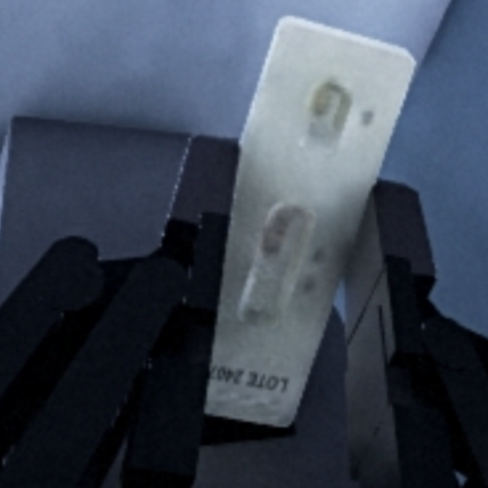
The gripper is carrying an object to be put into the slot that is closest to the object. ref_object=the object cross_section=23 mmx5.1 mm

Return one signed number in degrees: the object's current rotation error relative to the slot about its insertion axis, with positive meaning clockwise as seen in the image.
17
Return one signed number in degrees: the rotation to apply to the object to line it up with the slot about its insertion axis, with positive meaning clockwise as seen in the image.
-17
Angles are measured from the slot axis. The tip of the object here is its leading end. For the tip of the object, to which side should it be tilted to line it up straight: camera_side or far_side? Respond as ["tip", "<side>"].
["tip", "far_side"]
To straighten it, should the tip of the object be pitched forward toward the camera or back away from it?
The tip should be pitched back away from the camera.
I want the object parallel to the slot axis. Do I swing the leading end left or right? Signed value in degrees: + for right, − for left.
-2
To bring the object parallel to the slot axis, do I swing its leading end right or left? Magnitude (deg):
left, 2°
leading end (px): (226, 406)
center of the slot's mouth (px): (223, 420)
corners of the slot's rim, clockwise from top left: (145, 405), (284, 394), (298, 435), (151, 451)
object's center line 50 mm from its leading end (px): (315, 139)
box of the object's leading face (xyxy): [158, 383, 290, 430]
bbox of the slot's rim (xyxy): [145, 394, 298, 451]
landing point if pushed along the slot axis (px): (221, 420)
